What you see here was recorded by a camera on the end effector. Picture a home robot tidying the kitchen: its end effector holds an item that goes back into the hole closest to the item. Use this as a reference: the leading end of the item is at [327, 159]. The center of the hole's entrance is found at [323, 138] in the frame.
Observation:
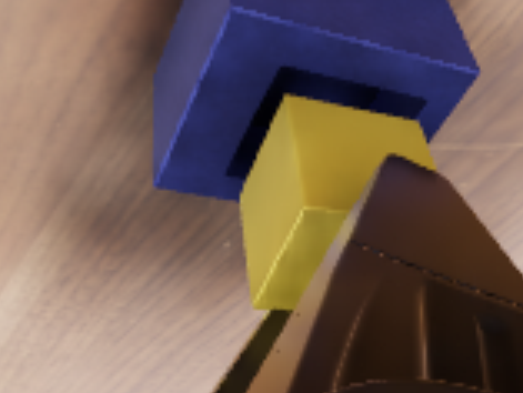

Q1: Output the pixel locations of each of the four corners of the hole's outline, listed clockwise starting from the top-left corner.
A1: [280, 64], [429, 99], [358, 198], [223, 175]
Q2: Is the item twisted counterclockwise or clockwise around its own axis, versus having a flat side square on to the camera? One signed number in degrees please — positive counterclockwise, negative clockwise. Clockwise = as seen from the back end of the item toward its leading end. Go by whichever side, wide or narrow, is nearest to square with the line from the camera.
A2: -31
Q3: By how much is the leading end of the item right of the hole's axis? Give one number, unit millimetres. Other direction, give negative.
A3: -0.1
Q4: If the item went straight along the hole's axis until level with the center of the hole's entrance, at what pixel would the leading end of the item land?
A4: [323, 139]
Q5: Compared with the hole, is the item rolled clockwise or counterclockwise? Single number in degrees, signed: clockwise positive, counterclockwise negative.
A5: -2
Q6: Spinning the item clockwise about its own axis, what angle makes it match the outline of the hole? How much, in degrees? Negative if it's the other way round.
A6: 2
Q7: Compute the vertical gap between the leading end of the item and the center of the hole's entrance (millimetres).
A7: 4.7 mm
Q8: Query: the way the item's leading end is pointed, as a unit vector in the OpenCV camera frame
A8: [-0.19, -0.59, 0.78]
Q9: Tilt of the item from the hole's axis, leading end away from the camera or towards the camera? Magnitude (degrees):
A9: away, 4°
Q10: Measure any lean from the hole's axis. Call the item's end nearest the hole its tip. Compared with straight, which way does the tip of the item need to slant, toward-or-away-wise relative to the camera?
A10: Toward the camera
